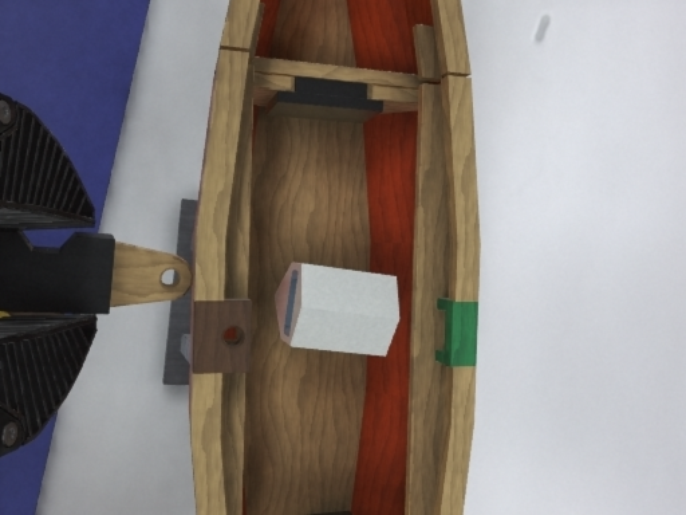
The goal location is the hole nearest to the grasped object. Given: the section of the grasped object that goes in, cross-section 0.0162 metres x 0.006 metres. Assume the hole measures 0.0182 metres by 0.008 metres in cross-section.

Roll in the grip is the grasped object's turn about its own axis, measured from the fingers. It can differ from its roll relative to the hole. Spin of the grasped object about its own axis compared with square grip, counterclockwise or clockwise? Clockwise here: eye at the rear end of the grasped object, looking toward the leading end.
clockwise
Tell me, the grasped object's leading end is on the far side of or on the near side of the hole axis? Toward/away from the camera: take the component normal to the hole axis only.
near side
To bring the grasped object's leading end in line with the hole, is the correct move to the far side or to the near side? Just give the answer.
far side
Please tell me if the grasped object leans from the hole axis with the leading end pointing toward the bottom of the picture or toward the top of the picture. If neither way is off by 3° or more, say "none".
up
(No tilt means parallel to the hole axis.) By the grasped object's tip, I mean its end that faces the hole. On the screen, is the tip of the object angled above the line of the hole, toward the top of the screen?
Yes
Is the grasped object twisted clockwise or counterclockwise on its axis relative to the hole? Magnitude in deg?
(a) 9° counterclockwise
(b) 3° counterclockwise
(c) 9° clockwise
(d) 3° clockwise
c
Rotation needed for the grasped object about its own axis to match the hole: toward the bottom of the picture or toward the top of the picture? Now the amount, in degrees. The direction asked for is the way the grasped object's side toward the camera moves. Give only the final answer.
up, 9°
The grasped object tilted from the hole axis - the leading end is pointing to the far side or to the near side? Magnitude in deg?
far side, 7°
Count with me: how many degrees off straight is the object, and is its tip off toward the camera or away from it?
7 degrees, away from the camera.
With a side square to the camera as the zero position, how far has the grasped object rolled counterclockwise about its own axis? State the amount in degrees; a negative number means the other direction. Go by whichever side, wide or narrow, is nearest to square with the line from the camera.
-12
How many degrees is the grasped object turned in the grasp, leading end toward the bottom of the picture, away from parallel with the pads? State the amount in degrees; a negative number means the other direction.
5
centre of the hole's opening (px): (290, 302)
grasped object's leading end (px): (191, 278)
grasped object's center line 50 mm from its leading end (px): (11, 268)
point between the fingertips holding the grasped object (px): (50, 271)
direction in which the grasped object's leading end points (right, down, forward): [0.91, 0.06, 0.40]
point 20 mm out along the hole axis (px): (232, 295)
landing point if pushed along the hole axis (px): (300, 291)
